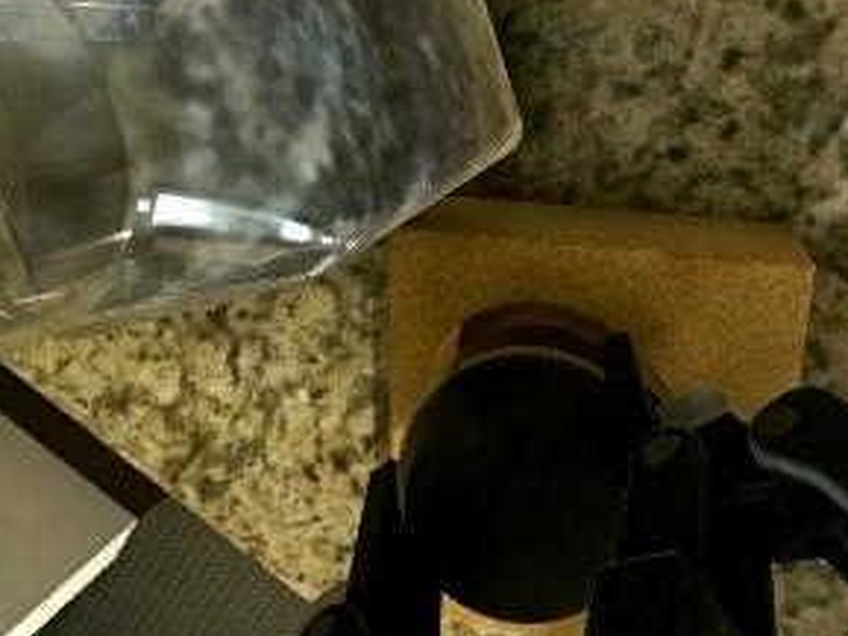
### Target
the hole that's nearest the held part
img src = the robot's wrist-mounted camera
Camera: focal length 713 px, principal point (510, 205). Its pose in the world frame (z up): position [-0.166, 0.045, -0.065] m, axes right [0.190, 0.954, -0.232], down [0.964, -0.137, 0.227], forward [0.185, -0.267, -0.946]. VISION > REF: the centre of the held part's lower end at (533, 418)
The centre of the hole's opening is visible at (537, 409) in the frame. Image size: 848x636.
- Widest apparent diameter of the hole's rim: 234 px
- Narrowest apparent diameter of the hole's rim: 202 px
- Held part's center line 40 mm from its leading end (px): (522, 515)
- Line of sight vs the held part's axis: 26°
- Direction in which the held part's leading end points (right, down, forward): [0.08, -0.16, 0.98]
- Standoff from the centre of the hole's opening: 4.1 mm
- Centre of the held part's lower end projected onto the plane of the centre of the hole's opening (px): (536, 410)
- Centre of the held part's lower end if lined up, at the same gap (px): (533, 417)
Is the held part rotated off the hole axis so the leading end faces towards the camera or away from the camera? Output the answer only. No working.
Away
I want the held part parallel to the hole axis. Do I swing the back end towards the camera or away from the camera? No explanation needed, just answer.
Away
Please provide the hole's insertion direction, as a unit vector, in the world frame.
[0.00, 0.00, -1.00]
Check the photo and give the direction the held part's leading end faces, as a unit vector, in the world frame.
[0.04, -0.16, -0.99]
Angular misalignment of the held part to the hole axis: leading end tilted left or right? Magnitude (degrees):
Left, 7°
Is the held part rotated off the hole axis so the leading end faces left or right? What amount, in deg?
Left, 7°
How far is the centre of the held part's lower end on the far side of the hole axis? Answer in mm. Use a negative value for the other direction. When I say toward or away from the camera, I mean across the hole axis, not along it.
0.2
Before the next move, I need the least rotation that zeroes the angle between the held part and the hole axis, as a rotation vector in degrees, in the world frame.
[9, 3, 0]
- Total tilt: 10°
